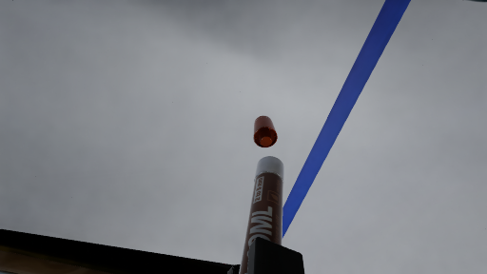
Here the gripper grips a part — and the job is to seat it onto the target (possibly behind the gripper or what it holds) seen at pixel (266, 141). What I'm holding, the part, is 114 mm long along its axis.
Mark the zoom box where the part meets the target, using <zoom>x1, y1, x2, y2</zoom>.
<zoom>230, 120, 330, 220</zoom>
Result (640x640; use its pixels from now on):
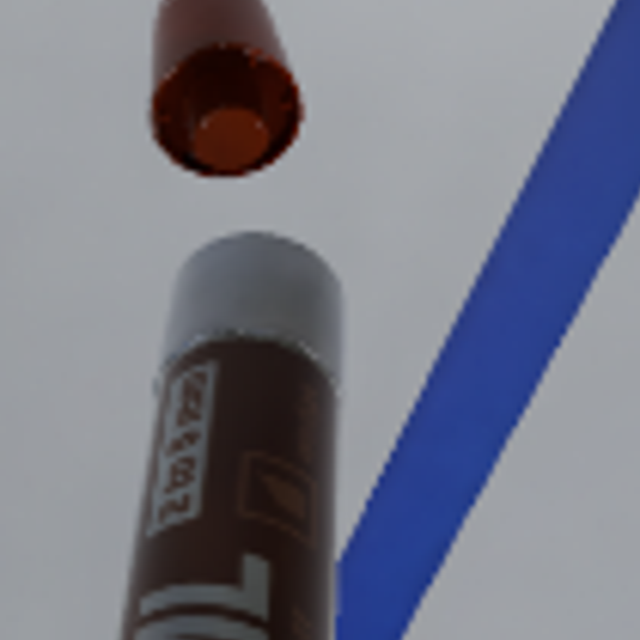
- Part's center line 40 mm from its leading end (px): [229, 587]
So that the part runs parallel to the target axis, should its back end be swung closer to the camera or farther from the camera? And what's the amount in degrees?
Farther, 4 degrees
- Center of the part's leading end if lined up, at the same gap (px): [256, 304]
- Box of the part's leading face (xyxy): [169, 230, 346, 375]
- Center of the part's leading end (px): [257, 304]
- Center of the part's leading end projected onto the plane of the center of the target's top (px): [230, 139]
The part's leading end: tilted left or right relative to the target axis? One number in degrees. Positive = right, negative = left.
8
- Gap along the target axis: 31.2 mm
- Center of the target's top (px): [230, 139]
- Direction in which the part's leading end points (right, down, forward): [0.14, -0.49, 0.86]
